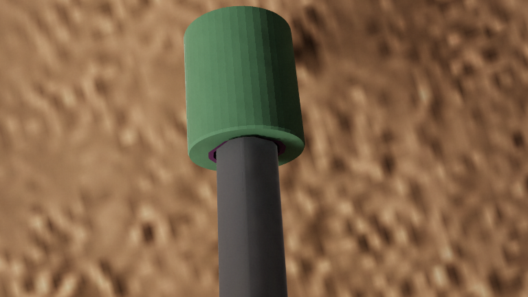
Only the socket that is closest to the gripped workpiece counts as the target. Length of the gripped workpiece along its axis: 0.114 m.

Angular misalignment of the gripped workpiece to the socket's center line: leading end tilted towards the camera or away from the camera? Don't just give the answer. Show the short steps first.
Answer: If it were straight, the gripped workpiece would be seen about 68° from end-on
It's seen about 65° from end-on
Its rear end leans 68 - 65 = 3° towards the camera, so its leading end points away from the camera
Answer: Away
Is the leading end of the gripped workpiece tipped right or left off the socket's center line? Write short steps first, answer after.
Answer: Leading end at (246, 150)
20 mm back along its center line: (251, 247)
If it were straight, that would be at (254, 248)
The difference has a component of 3.2 px left
At about 5.3 px/mm, that's 3.2 / 5.3 = 0.6 mm
Its rear end leans asin(0.6 / 20) = 2° that way, so its leading end points right
Answer: Right
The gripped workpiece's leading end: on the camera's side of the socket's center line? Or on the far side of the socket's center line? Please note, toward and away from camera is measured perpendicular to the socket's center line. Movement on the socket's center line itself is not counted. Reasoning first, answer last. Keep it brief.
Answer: Leading end at (246, 150), socket at (247, 152)
Gap along the axis ≈ 0.8 mm
Pushed straight in, it lands at (246, 146)
Its miss has a component of 5.7 px towards the camera
Scale that way ≈ 1.81 px/mm
Offset = 5.7 / 1.81 = 3.1 mm
Answer: Camera's side
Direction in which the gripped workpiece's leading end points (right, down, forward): [-0.06, -0.91, 0.42]
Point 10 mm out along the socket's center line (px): (250, 198)
